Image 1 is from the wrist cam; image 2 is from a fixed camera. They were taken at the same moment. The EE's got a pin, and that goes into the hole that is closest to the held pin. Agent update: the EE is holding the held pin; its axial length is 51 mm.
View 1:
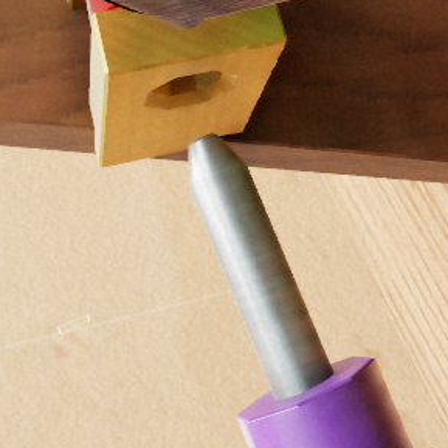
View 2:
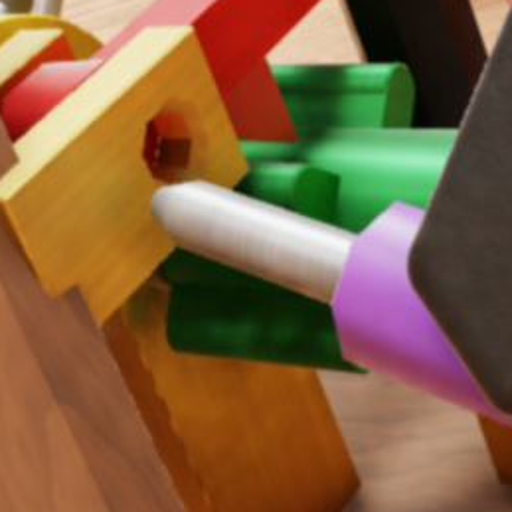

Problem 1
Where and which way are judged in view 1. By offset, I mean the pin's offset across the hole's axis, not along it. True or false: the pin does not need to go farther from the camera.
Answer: True
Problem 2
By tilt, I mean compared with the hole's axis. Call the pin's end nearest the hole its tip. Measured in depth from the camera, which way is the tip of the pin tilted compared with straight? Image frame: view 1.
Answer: Toward the camera
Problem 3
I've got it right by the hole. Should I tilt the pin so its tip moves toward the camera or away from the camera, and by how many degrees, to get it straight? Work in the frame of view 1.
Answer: Tip away from the camera, 10°
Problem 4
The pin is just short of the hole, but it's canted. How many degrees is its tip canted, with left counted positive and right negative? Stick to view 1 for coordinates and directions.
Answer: +8°
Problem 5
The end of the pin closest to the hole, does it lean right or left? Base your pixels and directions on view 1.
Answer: It leans left.
